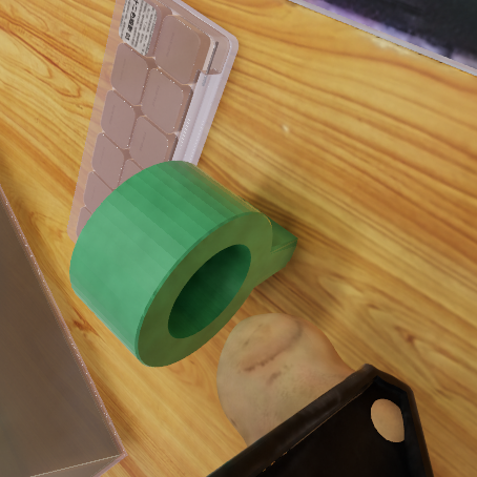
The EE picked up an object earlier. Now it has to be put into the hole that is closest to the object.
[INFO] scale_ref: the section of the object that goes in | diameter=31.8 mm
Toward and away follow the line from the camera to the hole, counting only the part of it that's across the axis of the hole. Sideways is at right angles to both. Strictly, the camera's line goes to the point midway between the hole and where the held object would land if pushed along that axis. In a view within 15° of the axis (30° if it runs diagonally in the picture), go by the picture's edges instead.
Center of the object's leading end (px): (241, 324)
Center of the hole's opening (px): (212, 291)
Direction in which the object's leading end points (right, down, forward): [-0.54, -0.56, 0.63]
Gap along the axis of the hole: 13.0 mm
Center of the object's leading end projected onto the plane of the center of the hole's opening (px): (209, 296)
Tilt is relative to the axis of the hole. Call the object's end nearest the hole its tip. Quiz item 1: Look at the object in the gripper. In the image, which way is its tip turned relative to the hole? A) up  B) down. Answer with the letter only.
A
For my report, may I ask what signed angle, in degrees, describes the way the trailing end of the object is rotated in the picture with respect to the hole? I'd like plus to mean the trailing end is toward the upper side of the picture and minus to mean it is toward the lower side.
-11.8°
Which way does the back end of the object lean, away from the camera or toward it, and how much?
Toward the camera, 10.0 degrees.
